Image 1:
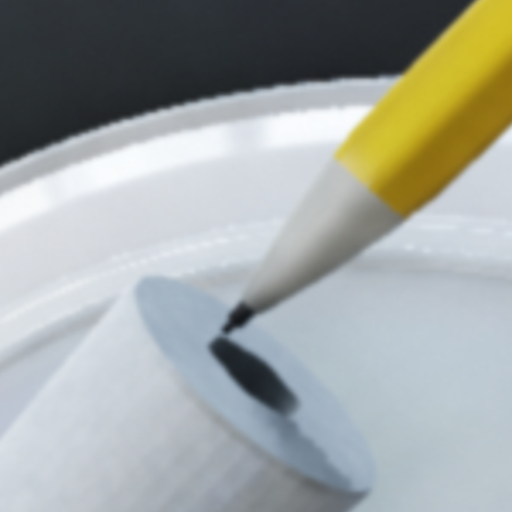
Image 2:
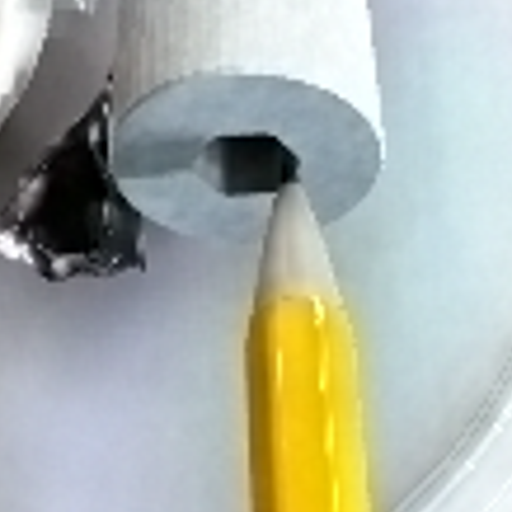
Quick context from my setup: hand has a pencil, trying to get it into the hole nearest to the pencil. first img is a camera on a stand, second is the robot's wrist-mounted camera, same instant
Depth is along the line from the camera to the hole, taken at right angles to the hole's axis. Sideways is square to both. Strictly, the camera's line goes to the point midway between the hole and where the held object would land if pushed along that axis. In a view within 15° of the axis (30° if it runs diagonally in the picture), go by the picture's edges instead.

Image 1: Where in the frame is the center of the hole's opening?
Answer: [255, 376]

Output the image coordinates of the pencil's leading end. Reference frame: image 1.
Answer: [224, 332]

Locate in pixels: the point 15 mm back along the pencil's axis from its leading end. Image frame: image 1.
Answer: [388, 168]

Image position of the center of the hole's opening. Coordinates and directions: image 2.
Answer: [245, 165]

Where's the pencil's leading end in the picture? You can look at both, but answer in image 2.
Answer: [287, 158]

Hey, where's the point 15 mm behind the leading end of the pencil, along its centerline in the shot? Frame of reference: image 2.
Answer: [298, 337]

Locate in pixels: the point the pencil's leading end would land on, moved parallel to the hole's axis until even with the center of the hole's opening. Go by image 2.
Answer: [287, 150]

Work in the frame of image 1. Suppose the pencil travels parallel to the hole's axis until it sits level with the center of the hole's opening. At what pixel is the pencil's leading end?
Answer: [216, 341]

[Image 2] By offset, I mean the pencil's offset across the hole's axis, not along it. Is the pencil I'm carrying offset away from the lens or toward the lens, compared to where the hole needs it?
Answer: It's offset toward the lens.

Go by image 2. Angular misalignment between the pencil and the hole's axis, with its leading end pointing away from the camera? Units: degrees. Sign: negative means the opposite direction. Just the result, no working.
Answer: -6

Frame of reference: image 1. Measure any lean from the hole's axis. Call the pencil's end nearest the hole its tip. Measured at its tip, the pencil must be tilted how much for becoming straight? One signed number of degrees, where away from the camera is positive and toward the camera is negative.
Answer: +5°

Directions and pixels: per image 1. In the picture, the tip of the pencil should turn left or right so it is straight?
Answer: right

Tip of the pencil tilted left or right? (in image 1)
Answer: Left
